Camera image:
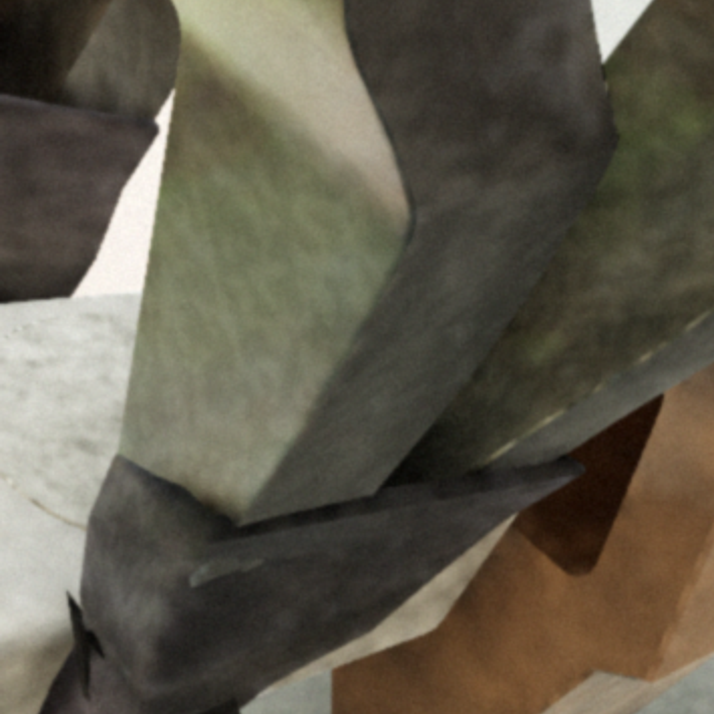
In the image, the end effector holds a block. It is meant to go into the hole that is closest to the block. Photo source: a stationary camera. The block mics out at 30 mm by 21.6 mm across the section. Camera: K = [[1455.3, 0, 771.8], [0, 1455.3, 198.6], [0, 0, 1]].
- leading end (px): (407, 444)
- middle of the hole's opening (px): (511, 389)
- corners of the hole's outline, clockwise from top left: (441, 199), (674, 375), (585, 590), (372, 401)
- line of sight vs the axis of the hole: 45°
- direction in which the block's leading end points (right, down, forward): [0.56, -0.04, 0.83]
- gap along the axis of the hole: 1.0 mm
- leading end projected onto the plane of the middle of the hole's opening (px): (415, 442)
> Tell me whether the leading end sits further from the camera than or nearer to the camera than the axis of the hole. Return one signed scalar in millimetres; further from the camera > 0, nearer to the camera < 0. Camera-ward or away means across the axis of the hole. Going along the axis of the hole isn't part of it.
13.9
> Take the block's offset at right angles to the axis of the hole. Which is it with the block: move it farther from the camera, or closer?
Move it closer to the camera, 13.9 mm.
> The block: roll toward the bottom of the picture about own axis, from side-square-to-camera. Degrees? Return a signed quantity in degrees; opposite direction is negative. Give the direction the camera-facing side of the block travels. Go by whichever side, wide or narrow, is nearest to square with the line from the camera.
-34
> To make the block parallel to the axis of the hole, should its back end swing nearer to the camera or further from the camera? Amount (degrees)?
0°
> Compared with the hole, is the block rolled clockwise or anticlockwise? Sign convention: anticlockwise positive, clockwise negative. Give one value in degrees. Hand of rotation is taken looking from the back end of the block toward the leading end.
-13
